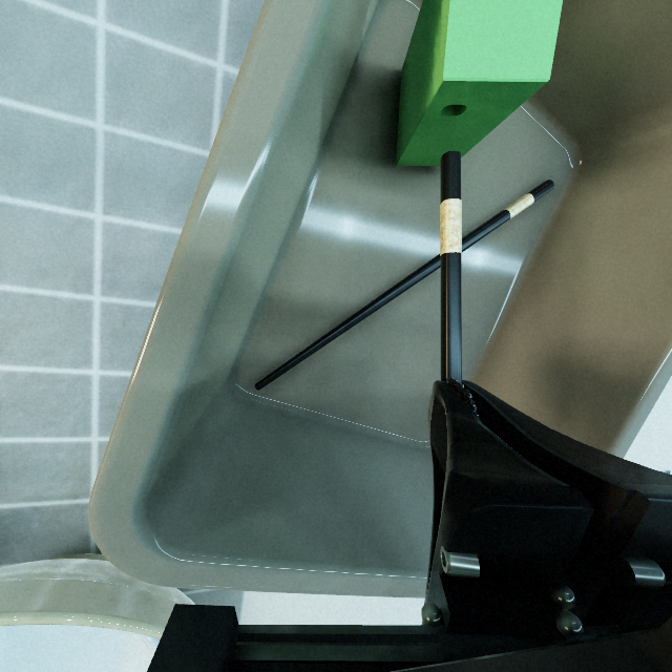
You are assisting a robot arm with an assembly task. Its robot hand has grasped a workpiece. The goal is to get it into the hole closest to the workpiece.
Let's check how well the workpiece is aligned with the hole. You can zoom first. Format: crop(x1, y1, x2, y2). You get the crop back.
crop(340, 60, 520, 240)
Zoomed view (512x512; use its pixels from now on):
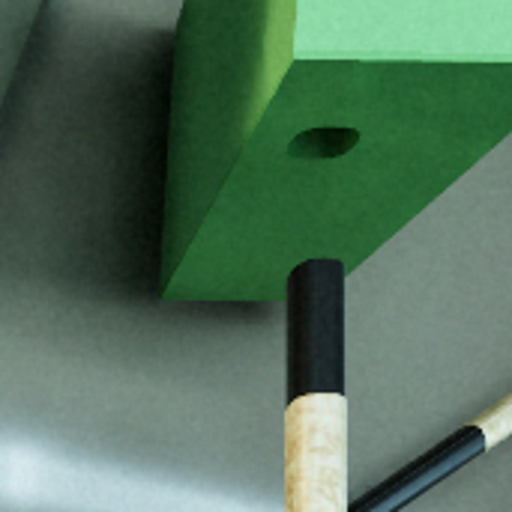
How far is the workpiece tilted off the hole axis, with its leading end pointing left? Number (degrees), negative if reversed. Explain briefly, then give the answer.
Leading end at (314, 270)
20 mm back along its center line: (315, 413)
If it were straight, that would be at (299, 423)
The difference has a component of 14.7 px right
At about 7.51 px/mm, that's 14.7 / 7.51 = 2.0 mm
Its rear end leans asin(2.0 / 20) = 6° that way, so its leading end points left
Answer: +6
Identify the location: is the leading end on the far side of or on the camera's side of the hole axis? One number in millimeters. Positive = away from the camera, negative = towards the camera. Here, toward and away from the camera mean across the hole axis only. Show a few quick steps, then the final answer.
Leading end at (314, 270), hole at (322, 143)
Gap along the axis ≈ 13.4 mm
Pushed straight in, it lands at (326, 160)
Its miss has a component of 17.0 px away from the camera
Scale that way ≈ 3.53 px/mm
Offset = 17.0 / 3.53 = 4.8 mm
Answer: +4.8
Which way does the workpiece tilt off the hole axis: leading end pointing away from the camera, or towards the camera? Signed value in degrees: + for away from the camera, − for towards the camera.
+13
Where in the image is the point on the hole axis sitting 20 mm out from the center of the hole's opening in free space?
(305, 312)
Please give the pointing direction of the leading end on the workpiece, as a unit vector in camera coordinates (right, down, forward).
[0.00, -1.00, 0.00]
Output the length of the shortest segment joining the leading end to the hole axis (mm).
4.9 mm
